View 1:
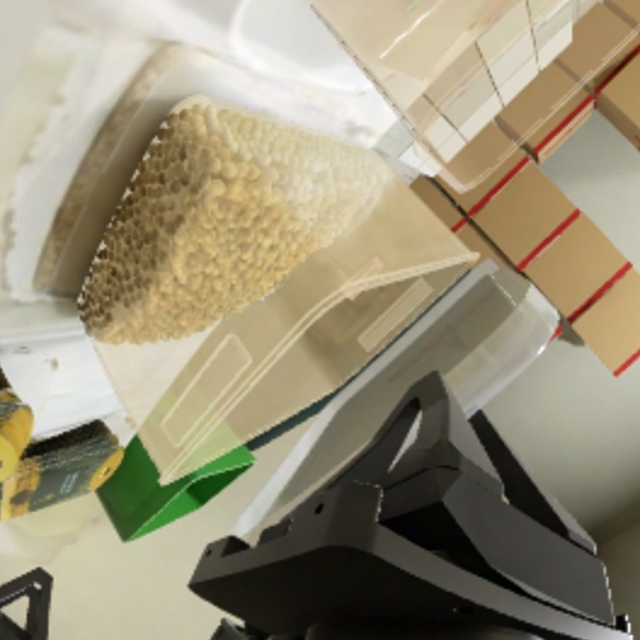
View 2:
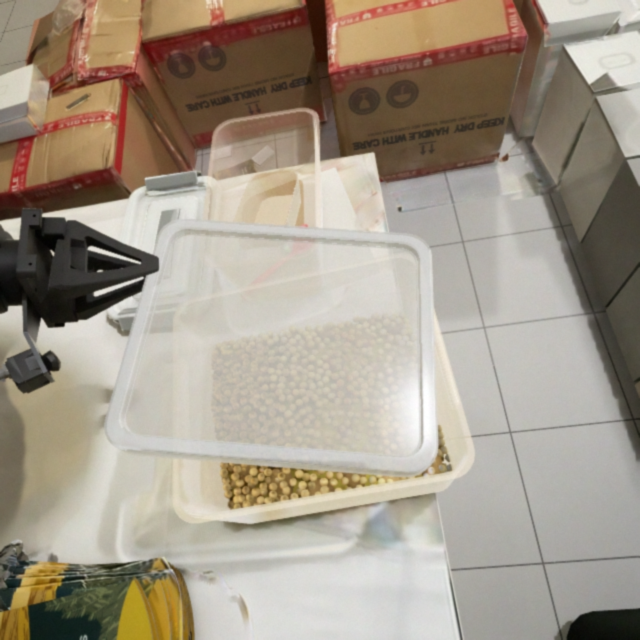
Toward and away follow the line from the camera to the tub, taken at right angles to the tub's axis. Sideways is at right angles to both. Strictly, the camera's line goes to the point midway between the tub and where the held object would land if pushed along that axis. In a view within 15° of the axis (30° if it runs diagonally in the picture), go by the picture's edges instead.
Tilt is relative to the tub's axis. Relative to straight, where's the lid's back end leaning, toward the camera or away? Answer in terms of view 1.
It's leaning away from the camera.

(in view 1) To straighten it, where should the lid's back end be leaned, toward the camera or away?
It should be leaned toward the camera.

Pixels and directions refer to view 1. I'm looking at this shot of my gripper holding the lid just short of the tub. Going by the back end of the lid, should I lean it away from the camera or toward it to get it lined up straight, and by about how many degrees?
Toward the camera, 9°

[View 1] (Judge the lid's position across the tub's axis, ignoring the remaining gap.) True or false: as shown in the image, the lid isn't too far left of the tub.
True

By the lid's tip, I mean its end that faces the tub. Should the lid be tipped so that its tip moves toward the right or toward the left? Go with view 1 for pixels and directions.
Its tip should move toward the right.

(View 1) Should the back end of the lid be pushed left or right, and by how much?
Left, 5°

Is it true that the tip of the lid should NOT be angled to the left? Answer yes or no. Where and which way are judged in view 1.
yes

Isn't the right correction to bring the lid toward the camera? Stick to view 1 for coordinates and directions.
No

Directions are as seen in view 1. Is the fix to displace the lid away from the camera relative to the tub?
Yes
